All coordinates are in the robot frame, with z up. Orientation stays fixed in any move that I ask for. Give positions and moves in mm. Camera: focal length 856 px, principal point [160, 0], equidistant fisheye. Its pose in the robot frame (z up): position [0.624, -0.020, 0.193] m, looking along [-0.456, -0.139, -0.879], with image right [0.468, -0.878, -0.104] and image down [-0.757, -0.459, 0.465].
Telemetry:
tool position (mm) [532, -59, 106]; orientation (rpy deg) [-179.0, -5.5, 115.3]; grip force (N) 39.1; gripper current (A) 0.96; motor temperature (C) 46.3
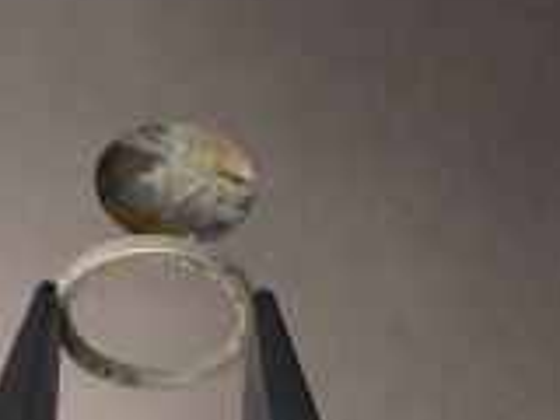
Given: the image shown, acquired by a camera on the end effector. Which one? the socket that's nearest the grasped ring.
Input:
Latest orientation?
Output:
[-179.0, -5.5, 115.3]

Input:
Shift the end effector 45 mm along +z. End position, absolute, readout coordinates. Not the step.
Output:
[532, -59, 151]

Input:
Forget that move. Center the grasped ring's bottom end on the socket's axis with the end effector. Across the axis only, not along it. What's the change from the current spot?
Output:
[-6, -3, 0]
